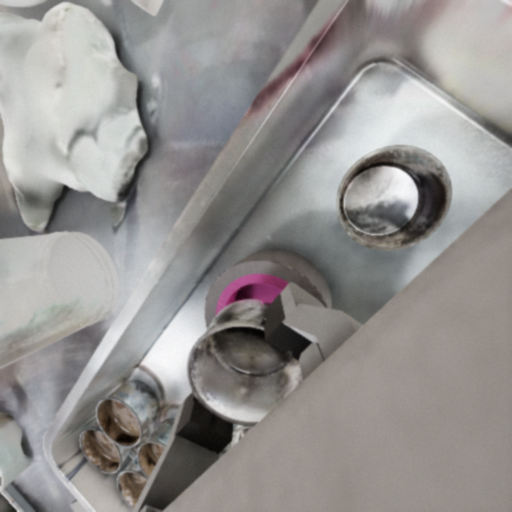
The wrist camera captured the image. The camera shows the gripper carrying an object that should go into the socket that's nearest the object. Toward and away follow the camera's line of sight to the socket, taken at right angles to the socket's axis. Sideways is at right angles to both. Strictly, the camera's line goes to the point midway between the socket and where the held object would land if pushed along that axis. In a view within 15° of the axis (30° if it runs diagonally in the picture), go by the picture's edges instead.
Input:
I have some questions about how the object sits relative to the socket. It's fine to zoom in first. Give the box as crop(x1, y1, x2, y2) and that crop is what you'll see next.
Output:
crop(190, 260, 340, 410)
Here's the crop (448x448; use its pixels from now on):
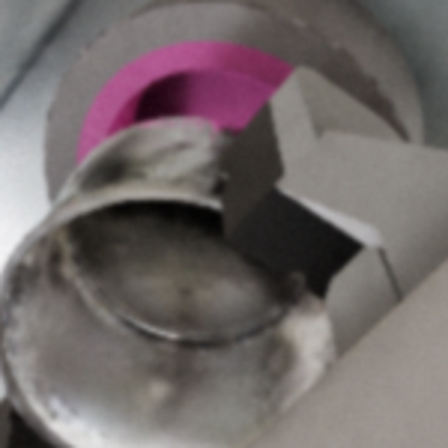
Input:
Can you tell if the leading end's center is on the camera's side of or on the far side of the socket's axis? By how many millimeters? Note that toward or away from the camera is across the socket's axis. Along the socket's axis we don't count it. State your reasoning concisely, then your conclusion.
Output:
Leading end at (190, 233), socket at (217, 190)
Gap along the axis ≈ 13.9 mm
Pushed straight in, it lands at (215, 190)
Its miss has a component of 0.7 px away from the camera
Scale that way ≈ 5.28 px/mm
Offset = 0.7 / 5.28 = 0.1 mm
Answer: Far side, 0.1 mm
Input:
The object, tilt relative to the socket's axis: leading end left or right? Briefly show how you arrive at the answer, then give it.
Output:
Leading end at (190, 233)
20 mm back along its center line: (171, 329)
If it were straight, that would be at (141, 317)
The difference has a component of 32.2 px right
At about 8.38 px/mm, that's 32.2 / 8.38 = 3.8 mm
Its tail end leans asin(3.8 / 20) = 11° that way, so its leading end points left
Answer: Left
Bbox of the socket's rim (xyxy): [101, 68, 345, 304]
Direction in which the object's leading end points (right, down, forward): [0.11, -0.26, 0.96]
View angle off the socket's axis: 31°
